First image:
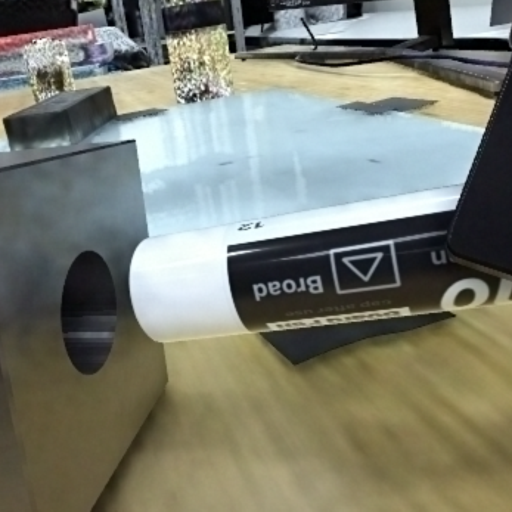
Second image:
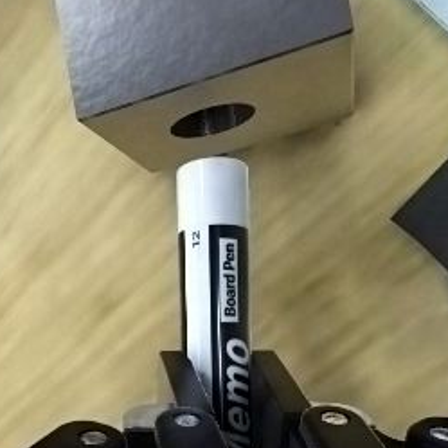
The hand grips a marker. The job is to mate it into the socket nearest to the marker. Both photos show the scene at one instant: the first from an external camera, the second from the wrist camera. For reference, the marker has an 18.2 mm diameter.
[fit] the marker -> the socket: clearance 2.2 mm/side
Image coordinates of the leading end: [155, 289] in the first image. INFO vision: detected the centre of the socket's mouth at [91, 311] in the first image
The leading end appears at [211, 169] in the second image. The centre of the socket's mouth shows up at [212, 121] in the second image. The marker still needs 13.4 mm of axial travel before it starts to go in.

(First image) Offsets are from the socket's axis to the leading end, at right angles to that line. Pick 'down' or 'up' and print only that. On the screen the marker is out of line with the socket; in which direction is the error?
up

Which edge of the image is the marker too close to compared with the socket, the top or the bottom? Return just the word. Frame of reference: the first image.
top

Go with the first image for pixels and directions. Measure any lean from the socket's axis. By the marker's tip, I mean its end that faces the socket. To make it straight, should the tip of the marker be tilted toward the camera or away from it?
The tip should be tilted 10° toward the camera.

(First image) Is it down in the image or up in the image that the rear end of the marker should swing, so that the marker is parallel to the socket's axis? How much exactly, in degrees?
down, 5 degrees

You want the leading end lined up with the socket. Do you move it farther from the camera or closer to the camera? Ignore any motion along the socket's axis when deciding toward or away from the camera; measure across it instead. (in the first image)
farther

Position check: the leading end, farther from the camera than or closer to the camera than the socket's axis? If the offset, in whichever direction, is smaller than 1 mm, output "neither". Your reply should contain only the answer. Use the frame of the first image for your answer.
closer
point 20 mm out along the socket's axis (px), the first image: [197, 309]
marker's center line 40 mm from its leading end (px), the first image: [394, 255]
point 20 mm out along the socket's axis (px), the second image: [225, 195]
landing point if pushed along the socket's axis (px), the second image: [202, 118]
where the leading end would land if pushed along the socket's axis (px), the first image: [84, 291]

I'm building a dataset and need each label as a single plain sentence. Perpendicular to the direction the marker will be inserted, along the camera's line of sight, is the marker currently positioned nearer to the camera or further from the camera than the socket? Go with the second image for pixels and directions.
It is positioned nearer to the camera.

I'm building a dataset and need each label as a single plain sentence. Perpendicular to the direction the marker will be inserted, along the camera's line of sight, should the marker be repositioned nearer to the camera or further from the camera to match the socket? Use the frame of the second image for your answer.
It should be repositioned further from the camera.
